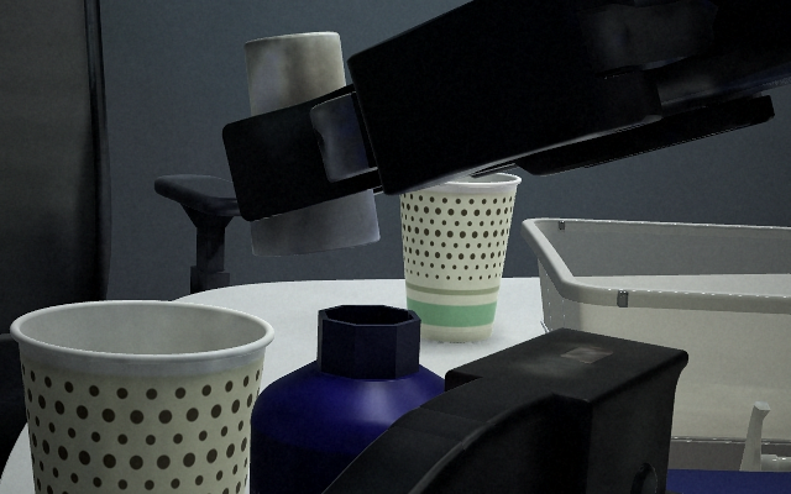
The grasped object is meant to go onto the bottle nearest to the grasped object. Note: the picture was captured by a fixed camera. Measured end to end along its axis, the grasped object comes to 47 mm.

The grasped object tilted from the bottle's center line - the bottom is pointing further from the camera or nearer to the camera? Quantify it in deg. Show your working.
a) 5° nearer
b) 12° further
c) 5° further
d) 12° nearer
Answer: If it were straight, the grasped object would be seen about 80° from end-on
It's seen about 85° from end-on
Its tail end leans 85 - 80 = 5° further from the camera, so its bottom points nearer to the camera
Answer: a

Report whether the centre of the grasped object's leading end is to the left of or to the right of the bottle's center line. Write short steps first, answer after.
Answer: Bottom at (316, 247), bottle at (369, 315)
Gap along the axis ≈ 13.5 mm
Pushed straight on, it lands at (315, 306)
Its miss has a component of 54.4 px to the left
Scale that way ≈ 4.47 px/mm
Offset = 54.4 / 4.47 = 12.2 mm
Answer: left

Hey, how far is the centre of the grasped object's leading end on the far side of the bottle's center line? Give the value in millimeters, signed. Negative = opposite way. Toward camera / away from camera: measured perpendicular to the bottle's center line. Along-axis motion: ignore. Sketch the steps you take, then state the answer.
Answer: Bottom at (316, 247), bottle at (369, 315)
Gap along the axis ≈ 13.5 mm
Pushed straight on, it lands at (315, 306)
Its miss has a component of 7.1 px further from the camera
Scale that way ≈ 0.94 px/mm
Offset = 7.1 / 0.94 = 7.6 mm
Answer: 7.6

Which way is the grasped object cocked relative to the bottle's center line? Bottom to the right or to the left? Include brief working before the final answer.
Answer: Bottom at (316, 247)
30 mm back along its center line: (300, 114)
If it were straight, that would be at (320, 113)
The difference has a component of 20.5 px to the left
At about 4.52 px/mm, that's 20.5 / 4.52 = 4.5 mm
Its tail end leans asin(4.5 / 30) = 9° that way, so its bottom points to the right
Answer: right
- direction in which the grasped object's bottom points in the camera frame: [0.12, 0.99, 0.10]
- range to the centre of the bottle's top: 30.3 cm
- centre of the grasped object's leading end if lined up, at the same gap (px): (371, 255)
